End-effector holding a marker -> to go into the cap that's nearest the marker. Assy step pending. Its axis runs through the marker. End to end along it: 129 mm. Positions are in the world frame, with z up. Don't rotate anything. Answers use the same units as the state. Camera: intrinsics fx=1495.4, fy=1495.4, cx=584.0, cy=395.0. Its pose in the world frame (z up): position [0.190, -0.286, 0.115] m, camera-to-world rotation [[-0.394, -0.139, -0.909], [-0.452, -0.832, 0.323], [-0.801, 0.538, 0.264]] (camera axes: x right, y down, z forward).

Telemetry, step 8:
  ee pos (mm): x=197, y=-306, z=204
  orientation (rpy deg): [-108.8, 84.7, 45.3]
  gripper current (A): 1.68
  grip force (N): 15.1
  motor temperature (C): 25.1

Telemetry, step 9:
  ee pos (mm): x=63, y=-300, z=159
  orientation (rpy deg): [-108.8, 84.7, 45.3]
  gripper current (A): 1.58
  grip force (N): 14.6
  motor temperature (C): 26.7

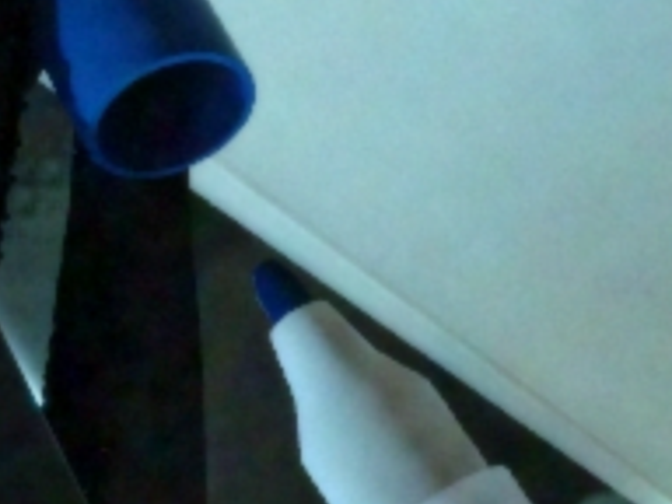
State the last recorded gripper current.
1.58 A
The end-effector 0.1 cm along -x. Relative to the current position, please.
x=-1, y=0, z=0
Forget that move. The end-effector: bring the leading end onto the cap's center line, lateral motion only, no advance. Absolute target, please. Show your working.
Now at x=63, y=-300, z=159
Move by x=8, y=0, z=-3
x: 63 + 8 = 71
y: -300 + 0 = -300
z: 159 - 3 = 156
Answer: x=71, y=-300, z=156
